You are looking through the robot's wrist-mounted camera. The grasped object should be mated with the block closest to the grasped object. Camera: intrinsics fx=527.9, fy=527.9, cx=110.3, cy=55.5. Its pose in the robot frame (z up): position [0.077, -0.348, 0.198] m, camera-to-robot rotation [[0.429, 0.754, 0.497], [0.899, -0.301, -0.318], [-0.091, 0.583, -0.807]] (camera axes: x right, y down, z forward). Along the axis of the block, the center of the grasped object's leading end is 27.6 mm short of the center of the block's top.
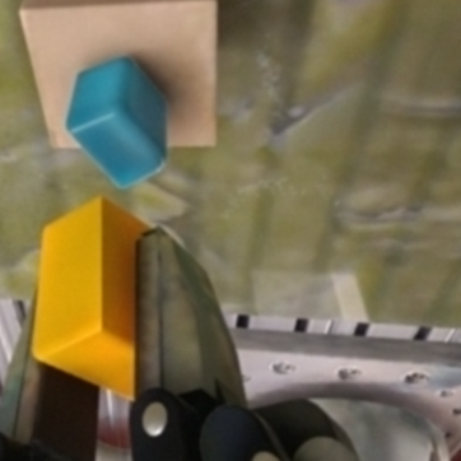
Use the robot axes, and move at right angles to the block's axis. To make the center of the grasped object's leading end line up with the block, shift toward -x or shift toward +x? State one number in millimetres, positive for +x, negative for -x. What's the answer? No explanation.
-1.5

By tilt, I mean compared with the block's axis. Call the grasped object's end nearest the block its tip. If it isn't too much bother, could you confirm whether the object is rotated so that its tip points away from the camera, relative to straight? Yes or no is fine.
No

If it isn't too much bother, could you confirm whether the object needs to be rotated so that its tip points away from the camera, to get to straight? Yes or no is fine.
Yes

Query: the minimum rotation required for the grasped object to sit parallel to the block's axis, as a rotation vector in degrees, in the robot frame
[4, -5, 0]

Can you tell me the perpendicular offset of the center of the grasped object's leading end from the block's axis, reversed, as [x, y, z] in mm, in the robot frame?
[-1.5, -0.8, 0.0]

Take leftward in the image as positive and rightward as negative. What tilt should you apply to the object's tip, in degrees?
-6.3°

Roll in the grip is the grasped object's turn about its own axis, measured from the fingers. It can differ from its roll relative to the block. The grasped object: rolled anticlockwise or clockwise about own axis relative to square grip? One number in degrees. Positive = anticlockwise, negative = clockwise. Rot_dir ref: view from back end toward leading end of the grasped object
6.2
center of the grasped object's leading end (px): [116, 236]
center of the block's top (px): [119, 152]
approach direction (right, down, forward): [0.09, -0.58, 0.81]
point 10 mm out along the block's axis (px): [117, 179]
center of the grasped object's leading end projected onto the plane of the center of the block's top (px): [124, 155]
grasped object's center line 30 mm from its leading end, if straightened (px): [105, 361]
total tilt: 6.8°
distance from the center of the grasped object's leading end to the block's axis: 1.7 mm
